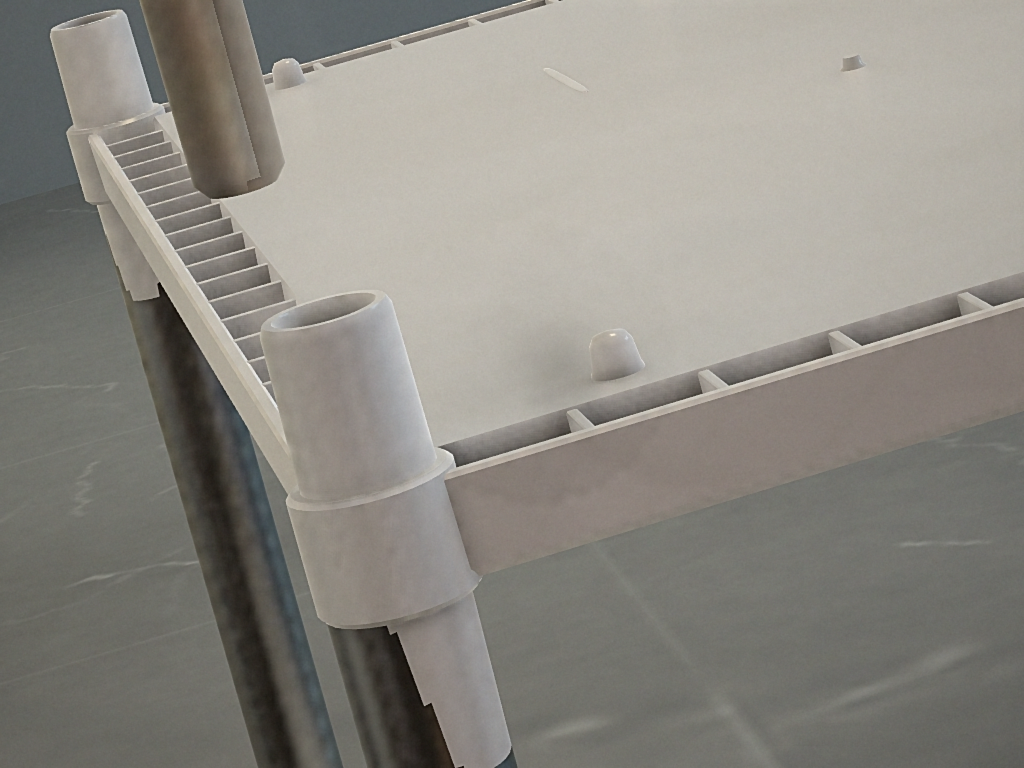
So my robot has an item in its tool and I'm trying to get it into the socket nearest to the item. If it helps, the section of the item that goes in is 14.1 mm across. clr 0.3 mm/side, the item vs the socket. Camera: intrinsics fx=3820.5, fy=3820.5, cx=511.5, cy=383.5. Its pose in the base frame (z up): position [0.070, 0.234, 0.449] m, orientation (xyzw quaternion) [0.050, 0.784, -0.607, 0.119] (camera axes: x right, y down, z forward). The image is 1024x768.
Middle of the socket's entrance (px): [323, 310]
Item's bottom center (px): [242, 189]
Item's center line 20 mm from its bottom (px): [208, 57]
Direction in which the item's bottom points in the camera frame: [0.23, 0.95, 0.21]
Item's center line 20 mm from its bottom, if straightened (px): [206, 58]
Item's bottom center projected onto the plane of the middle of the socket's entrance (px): [277, 316]

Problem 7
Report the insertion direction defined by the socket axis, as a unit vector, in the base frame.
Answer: [0.00, 0.00, -1.00]

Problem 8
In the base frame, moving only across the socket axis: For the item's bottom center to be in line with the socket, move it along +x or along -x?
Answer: -x

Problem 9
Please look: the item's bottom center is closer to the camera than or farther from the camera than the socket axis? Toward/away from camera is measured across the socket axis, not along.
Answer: Farther

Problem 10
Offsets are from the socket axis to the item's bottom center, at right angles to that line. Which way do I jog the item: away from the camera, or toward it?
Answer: toward

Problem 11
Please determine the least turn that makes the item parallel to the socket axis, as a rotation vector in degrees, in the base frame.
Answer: [-1, 1, 0]

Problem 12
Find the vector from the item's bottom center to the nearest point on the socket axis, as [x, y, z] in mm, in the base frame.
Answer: [-7.4, 3.4, 0.0]

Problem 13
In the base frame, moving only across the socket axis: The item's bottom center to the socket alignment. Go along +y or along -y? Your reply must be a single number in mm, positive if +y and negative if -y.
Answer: +3
